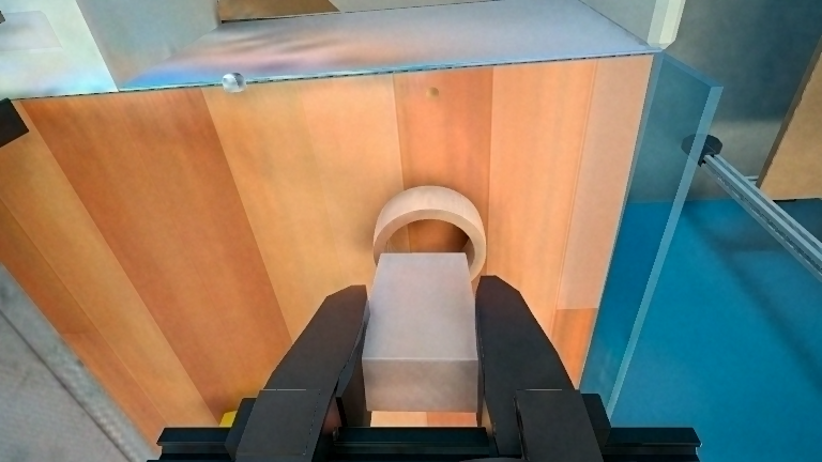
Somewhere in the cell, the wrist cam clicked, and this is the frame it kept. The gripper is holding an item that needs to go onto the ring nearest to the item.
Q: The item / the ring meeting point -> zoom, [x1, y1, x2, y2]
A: [310, 52, 720, 462]
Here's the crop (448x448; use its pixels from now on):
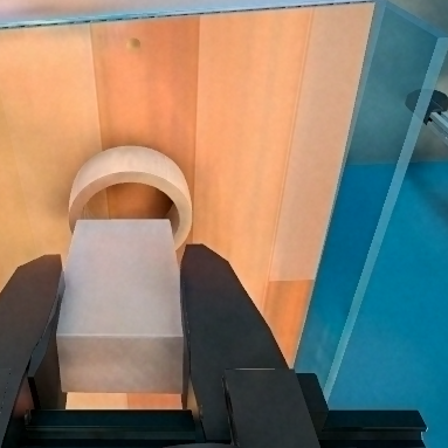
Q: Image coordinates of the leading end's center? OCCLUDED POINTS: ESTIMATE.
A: (123, 262)
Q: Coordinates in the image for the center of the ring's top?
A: (130, 222)
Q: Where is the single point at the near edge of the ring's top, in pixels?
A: (129, 170)
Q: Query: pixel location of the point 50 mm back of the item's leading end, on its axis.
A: (120, 374)
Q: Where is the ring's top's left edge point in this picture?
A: (68, 223)
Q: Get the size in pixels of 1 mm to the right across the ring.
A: 3.1
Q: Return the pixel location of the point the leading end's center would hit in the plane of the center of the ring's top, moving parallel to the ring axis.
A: (123, 238)
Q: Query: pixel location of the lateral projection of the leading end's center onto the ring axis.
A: (130, 245)
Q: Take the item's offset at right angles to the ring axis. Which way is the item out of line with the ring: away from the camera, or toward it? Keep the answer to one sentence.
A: It is out of line away from the camera.
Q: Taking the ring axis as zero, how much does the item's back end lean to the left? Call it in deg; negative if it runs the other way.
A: 1
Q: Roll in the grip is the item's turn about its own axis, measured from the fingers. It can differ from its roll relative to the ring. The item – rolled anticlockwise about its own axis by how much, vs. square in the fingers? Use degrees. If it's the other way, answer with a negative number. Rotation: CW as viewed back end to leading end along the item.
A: -1
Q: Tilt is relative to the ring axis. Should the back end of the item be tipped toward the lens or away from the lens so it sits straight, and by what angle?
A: Away from the lens, 16°
